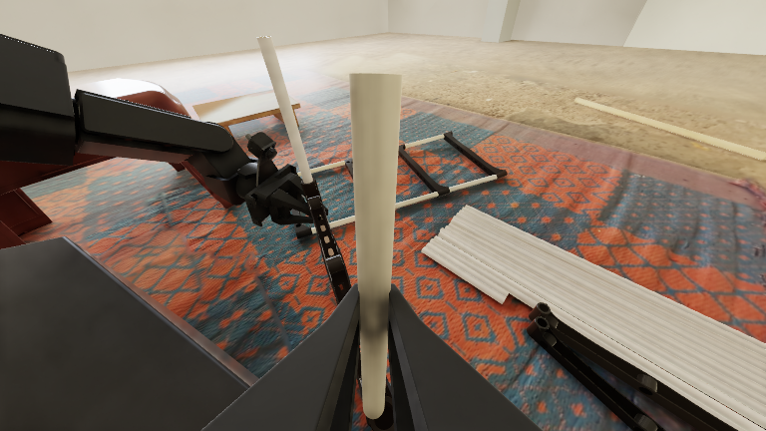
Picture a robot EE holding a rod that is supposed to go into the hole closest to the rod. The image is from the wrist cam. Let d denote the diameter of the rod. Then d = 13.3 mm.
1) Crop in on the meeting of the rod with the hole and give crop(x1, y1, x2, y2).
crop(340, 331, 440, 431)
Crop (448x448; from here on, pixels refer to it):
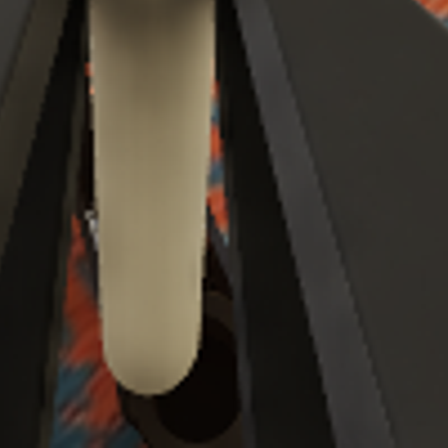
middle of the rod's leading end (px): [150, 334]
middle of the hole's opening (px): [197, 376]
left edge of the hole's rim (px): [147, 377]
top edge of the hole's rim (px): [197, 314]
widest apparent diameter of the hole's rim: 128 px
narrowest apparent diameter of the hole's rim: 98 px
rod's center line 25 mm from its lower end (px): [151, 241]
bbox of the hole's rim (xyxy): [148, 314, 246, 442]
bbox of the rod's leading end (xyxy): [102, 279, 198, 394]
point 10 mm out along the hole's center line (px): [193, 364]
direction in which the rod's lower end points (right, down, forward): [-0.02, 0.87, 0.49]
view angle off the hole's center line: 8°
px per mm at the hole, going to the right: 7.3
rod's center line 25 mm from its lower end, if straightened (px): [135, 295]
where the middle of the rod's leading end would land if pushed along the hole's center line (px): [152, 338]
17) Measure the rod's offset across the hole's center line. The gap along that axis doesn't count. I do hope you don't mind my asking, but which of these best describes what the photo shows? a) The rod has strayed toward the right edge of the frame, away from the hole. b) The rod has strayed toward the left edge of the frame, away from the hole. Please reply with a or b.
b
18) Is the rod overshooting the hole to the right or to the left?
left
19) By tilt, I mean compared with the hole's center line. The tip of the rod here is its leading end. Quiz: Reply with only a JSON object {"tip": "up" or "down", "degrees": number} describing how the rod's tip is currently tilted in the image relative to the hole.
{"tip": "down", "degrees": 13}
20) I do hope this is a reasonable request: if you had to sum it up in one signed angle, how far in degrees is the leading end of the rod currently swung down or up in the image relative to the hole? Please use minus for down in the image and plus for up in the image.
-13°
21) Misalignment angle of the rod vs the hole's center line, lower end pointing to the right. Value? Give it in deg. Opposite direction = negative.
-4
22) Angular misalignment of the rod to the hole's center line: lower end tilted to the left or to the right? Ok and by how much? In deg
4° left
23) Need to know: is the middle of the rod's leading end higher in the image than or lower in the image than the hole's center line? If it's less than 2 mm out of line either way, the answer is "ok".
higher
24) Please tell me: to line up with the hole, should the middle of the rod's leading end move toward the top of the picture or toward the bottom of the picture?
down
